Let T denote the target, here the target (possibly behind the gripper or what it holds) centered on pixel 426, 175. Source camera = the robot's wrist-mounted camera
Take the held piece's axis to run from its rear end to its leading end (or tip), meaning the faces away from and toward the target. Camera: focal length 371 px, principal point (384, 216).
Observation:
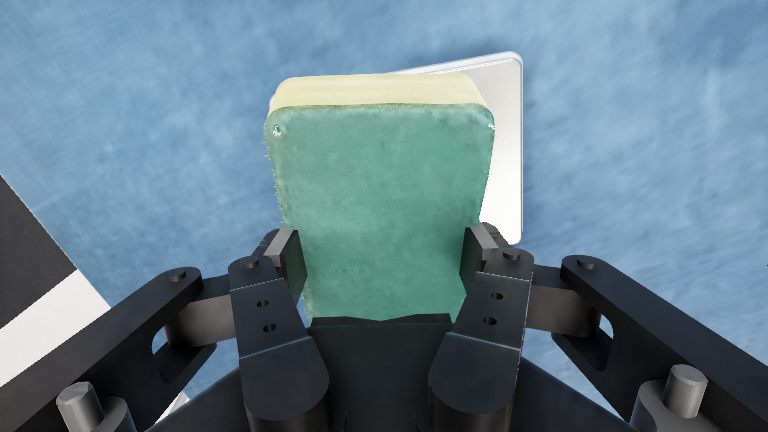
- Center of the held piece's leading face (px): (379, 205)
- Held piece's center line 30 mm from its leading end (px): (377, 254)
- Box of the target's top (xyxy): [310, 54, 523, 266]
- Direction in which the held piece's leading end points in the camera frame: [0.01, -0.60, 0.80]
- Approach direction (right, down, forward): [0.02, -0.46, 0.89]
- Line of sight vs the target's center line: 22°
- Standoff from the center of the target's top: 39 mm
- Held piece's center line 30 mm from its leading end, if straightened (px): (377, 242)
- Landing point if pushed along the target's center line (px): (381, 173)

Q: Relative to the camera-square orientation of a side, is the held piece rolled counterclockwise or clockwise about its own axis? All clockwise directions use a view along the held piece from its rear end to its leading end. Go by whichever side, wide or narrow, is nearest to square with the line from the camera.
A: Counterclockwise

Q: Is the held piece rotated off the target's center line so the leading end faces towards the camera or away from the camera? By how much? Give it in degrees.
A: Towards, 10°

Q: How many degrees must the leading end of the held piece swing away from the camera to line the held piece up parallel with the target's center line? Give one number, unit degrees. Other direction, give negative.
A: 10

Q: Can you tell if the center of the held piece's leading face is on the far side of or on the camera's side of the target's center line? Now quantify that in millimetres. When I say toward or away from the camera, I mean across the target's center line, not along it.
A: Camera's side, 4 mm

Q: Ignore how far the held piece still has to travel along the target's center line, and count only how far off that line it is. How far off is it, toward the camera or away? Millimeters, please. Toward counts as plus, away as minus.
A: +4 mm

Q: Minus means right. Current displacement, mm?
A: 23 mm

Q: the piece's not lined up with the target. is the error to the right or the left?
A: to the left

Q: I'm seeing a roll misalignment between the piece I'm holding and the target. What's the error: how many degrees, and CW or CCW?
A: 8° CW

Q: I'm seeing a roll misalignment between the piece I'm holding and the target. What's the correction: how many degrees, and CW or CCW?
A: 8° CCW
